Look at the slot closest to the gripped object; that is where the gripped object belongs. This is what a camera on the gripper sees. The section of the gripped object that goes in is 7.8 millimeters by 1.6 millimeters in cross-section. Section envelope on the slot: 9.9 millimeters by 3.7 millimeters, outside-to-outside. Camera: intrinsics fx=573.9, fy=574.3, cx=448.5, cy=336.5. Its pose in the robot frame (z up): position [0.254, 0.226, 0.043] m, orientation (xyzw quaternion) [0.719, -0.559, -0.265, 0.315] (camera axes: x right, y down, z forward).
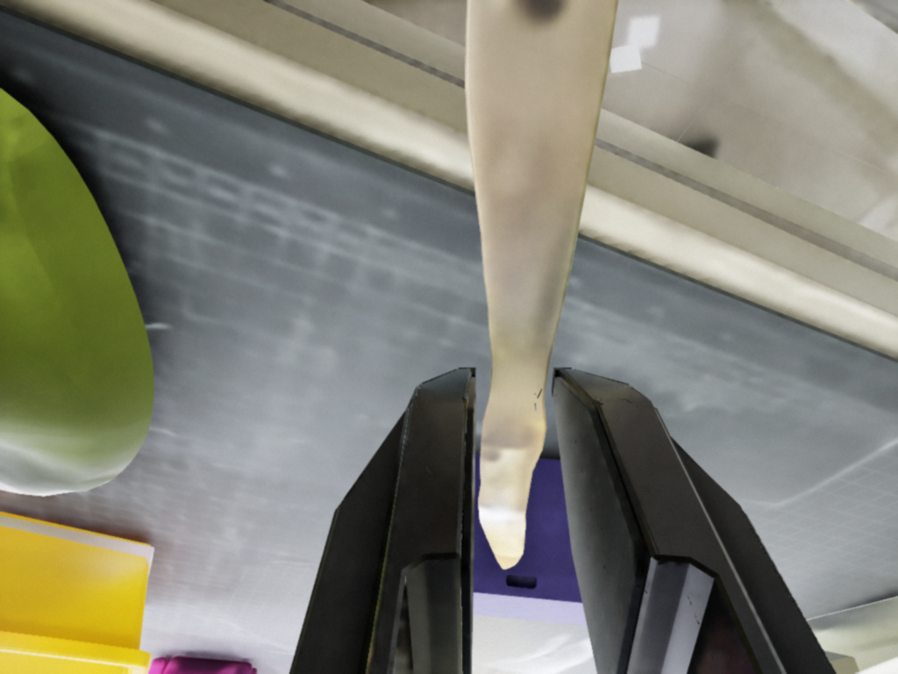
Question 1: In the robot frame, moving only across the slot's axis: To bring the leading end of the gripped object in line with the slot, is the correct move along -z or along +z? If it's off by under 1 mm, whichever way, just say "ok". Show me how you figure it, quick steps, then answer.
Move right ≈ 5.5 mm, along [0.25, -0.94, 0.21]
Move to the far side ≈ 4.3 mm, along [0.05, -0.20, -0.98]
z: 5.5 × 0.21 + 4.3 × -0.98 = -3.1 mm
Final answer: -z

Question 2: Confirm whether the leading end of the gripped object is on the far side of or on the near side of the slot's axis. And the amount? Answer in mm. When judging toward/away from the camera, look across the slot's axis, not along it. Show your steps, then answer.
Leading end at [505, 568], slot at [521, 581]
Gap along the axis ≈ 19.9 mm
Pushed straight in, it lands at [502, 591]
Its miss has a component of 13.9 px to the near side
Scale that way ≈ 3.26 px/mm
Offset = 13.9 / 3.26 = 4.3 mm
Final answer: near side, 4.3 mm

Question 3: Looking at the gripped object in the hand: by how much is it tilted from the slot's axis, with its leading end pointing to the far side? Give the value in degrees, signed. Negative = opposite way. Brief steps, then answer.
Leading end at [505, 568]
50 mm back along its center line: [512, 484]
If it were straight, that would be at [515, 487]
The difference has a component of 2.5 px to the far side
At about 4.12 px/mm, that's 2.5 / 4.12 = 0.6 mm
Its back end leans asin(0.6 / 50) = 1° that way, so its leading end points to the near side
Final answer: -1

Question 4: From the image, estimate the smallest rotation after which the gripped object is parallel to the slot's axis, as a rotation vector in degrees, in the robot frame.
[0, -1, -1]

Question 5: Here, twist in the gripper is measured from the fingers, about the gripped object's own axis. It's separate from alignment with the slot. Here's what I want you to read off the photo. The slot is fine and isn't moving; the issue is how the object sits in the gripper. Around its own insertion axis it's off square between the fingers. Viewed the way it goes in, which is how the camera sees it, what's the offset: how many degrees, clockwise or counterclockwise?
7 degrees clockwise

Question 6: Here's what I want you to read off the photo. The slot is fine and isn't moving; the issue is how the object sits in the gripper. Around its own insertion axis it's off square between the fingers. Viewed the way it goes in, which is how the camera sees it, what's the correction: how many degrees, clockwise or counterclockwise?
7 degrees counterclockwise

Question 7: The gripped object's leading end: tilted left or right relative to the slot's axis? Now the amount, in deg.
right, 1°

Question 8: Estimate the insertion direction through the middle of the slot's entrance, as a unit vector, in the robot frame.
[-0.97, -0.26, 0.00]

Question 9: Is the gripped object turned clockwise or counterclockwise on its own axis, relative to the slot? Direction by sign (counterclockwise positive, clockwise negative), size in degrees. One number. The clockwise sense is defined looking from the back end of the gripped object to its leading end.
-3
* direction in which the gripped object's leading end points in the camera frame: [0.04, 0.67, 0.74]
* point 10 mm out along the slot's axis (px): [523, 570]
